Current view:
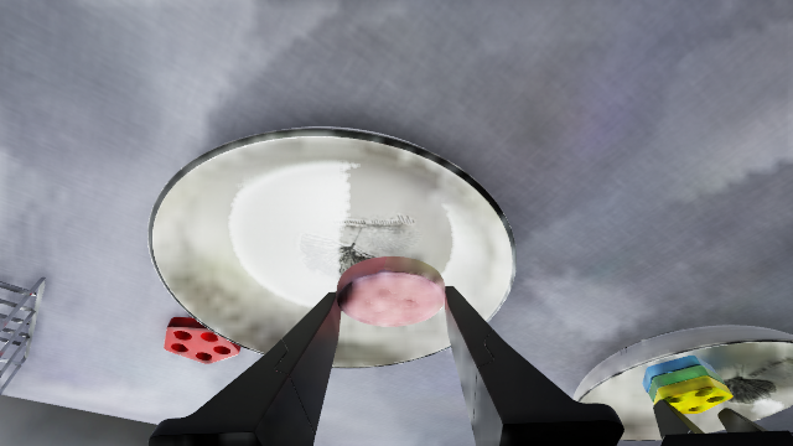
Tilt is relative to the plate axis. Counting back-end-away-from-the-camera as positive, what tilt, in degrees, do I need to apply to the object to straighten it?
-6 degrees

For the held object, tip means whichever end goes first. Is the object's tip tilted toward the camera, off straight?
Yes.

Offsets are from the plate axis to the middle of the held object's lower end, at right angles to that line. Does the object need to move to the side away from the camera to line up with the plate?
Yes

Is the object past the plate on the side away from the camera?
No

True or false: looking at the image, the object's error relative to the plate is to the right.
True

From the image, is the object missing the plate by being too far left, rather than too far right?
No

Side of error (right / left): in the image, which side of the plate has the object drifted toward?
Right
